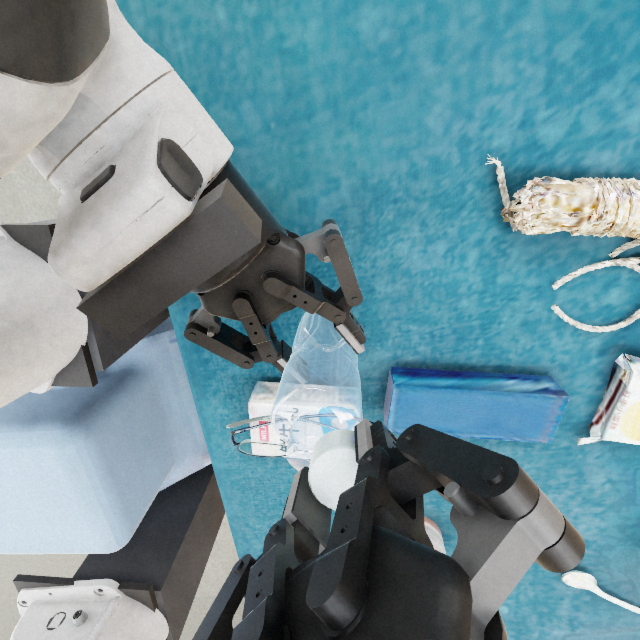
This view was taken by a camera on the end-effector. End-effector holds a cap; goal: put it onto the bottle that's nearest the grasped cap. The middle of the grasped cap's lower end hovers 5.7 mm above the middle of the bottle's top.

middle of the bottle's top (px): (312, 457)
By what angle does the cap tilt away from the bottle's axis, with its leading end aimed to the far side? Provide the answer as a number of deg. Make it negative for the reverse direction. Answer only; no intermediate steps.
13
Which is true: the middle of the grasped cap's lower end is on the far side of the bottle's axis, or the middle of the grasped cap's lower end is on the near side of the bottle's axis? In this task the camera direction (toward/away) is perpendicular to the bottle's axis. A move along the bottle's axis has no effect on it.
near side
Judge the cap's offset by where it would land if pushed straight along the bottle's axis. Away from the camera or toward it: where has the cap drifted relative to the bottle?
Toward it
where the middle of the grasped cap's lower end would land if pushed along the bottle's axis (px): (344, 452)
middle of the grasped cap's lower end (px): (344, 460)
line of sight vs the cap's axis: 29°
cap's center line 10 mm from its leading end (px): (344, 471)
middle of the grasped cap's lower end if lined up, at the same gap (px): (311, 465)
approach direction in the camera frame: [0.07, -0.37, 0.92]
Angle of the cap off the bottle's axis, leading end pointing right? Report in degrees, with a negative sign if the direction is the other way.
1
